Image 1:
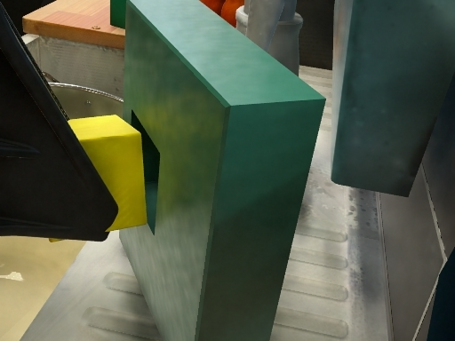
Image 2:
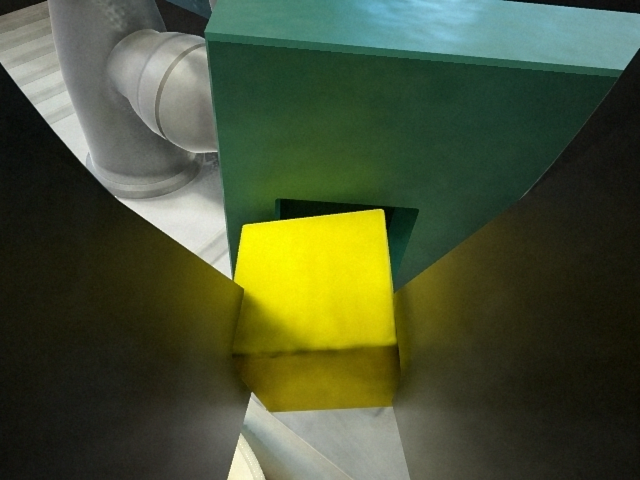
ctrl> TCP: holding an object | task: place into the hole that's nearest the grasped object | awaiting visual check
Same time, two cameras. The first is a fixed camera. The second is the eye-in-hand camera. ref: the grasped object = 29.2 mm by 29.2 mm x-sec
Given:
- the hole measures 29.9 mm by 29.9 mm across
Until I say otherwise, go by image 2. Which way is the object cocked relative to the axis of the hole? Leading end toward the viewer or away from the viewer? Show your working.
Leading end at [324, 258]
20 mm back along its center line: [323, 338]
If it were straight, that would be at [322, 337]
The difference has a component of 1.6 px away from the viewer
At about 2.47 px/mm, that's 1.6 / 2.47 = 0.6 mm
Its rear end leans asin(0.6 / 20) = 2° that way, so its leading end points toward the viewer
Final answer: toward
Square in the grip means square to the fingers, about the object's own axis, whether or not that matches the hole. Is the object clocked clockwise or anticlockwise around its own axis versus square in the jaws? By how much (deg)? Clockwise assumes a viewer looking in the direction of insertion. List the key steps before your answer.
Across its leading end, its midline runs from [261, 264] to [388, 251]
Square in the fingers, that would run from [259, 257] to [388, 258]
So it's rolled about 10° anticlockwise
Final answer: anticlockwise, 10°
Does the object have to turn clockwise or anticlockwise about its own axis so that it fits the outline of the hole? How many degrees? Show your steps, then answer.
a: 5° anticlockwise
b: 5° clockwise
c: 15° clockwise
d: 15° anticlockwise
Across its leading end, its midline runs from [261, 264] to [388, 251]
Matched to the hole, that would run from [259, 254] to [387, 262]
So it's rolled about 15° anticlockwise
Final answer: c
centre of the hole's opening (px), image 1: [142, 171]
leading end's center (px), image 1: [131, 167]
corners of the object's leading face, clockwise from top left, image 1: [116, 114], [141, 132], [147, 225], [123, 195]
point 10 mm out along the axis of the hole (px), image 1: [111, 174]
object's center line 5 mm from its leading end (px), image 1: [116, 169]
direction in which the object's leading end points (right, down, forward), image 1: [0.91, -0.14, 0.40]
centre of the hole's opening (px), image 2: [339, 249]
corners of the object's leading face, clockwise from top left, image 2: [241, 223], [383, 207], [393, 287], [278, 297]
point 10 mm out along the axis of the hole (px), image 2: [340, 285]
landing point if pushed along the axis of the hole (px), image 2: [324, 249]
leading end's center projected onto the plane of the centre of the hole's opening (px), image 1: [139, 166]
